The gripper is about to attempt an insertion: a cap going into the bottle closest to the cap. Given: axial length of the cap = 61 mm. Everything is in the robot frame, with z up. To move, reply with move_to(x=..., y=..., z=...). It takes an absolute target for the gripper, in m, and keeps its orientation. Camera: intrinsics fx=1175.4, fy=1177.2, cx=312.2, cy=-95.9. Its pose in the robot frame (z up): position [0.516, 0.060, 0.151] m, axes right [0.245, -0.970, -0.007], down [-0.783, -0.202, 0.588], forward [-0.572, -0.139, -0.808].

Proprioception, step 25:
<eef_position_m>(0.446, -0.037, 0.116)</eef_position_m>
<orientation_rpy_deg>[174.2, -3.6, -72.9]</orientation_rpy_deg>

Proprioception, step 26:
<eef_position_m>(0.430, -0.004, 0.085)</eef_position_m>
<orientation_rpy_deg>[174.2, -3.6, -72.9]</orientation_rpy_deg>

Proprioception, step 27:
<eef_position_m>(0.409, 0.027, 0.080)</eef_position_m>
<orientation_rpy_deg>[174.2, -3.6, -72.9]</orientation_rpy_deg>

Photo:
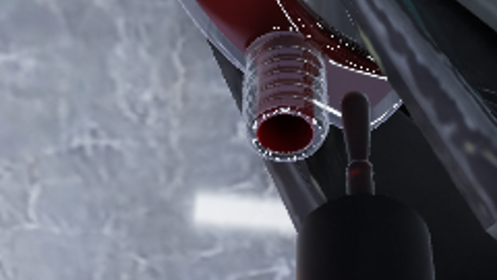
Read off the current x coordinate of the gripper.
0.409 m
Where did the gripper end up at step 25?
(0.446, -0.037, 0.116)
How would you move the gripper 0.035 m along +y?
move_to(x=0.409, y=0.062, z=0.080)
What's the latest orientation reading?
[174.2, -3.6, -72.9]
